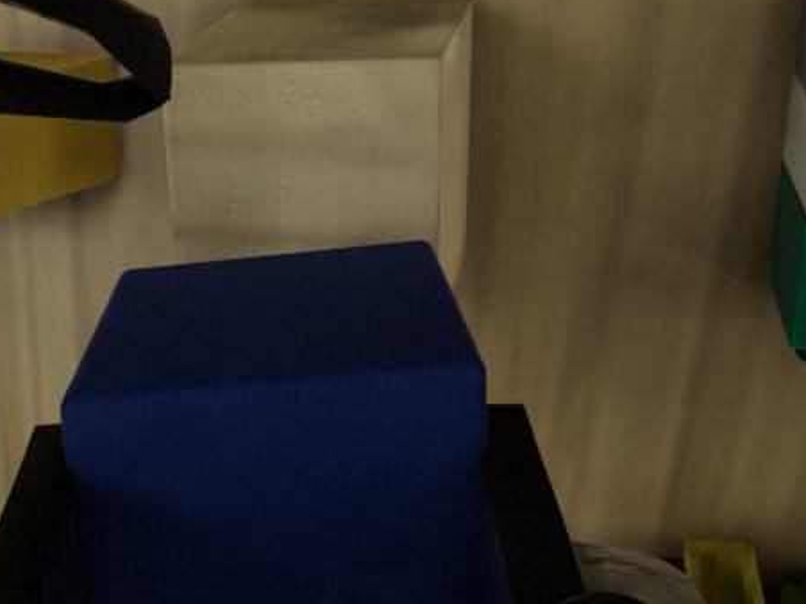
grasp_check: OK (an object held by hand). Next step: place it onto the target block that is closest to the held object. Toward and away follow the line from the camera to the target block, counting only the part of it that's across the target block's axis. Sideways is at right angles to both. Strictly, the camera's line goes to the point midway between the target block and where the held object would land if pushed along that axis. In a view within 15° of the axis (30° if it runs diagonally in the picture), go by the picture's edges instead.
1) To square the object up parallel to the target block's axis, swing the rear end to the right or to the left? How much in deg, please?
Left, 8 degrees
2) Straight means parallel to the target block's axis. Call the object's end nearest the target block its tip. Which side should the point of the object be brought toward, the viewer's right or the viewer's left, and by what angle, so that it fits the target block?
The viewer's right, 8°
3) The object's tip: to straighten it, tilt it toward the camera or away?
Toward, by 13°.
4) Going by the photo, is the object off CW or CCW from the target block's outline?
It's off 3° CCW.
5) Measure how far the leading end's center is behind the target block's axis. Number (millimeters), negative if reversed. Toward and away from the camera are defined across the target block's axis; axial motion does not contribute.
13.0
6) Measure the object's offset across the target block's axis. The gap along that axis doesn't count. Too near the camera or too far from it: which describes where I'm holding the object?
Too far from it.
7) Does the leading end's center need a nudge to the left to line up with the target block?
Yes
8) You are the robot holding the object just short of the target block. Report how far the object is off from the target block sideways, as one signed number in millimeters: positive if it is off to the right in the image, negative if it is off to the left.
+11.9 mm
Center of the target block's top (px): (299, 217)
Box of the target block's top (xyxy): [154, 50, 443, 376]
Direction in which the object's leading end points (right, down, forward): [0.06, -0.24, 0.97]
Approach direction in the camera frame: [0.28, -0.37, 0.89]
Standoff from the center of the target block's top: 36.8 mm
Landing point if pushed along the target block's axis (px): (328, 296)
